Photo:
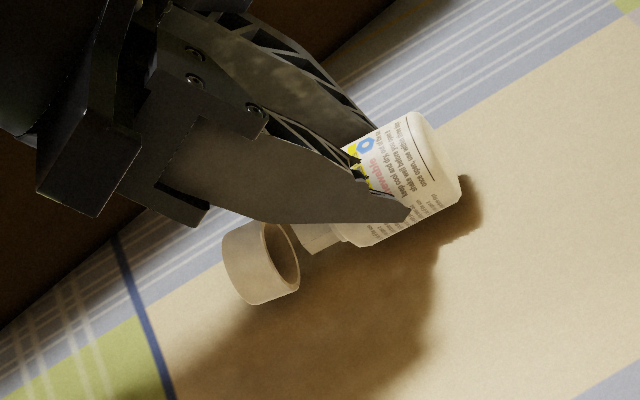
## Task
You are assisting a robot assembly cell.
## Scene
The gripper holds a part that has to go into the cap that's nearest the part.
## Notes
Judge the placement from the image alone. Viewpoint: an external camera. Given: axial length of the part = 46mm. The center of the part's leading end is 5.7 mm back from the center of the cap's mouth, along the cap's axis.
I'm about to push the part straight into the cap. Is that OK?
Not yet. Tilt the part's rear end 5° down in the image and 6° toward the camera, pivoting on its leading end. Move the part 4.8 mm down in the image and 6.3 mm toward the camera. Then slide it straight in.

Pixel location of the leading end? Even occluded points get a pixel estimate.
x=298, y=226

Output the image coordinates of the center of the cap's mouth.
x=281, y=252

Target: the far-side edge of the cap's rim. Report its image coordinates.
x=291, y=248

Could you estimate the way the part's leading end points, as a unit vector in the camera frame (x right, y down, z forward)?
[-0.87, 0.45, 0.20]

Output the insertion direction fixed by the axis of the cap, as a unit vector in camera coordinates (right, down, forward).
[-0.88, 0.37, 0.31]

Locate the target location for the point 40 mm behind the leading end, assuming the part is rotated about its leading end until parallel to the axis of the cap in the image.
x=424, y=174

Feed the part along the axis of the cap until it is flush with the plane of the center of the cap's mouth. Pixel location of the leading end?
x=281, y=234

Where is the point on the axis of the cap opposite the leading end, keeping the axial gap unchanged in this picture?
x=298, y=245
